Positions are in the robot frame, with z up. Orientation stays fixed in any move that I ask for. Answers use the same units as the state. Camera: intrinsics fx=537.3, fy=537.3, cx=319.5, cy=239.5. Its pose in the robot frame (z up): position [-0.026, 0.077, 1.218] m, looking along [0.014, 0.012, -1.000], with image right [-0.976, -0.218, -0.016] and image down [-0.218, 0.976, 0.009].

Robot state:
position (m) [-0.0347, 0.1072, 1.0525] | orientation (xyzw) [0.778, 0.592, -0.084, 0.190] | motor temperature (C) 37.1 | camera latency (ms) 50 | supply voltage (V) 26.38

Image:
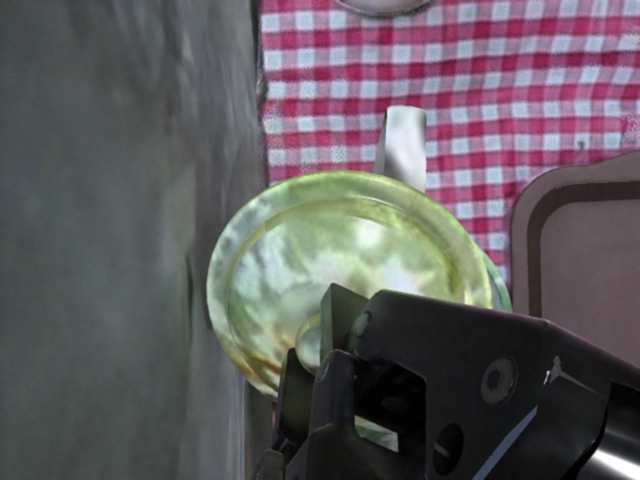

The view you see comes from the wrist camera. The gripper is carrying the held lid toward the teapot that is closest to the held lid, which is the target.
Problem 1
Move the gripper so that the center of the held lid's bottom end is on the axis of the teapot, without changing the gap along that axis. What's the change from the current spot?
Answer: [-0.0245, 0.0086, 0.0000]
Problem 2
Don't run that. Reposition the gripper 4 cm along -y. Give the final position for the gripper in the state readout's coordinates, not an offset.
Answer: [-0.0347, 0.0672, 1.0525]
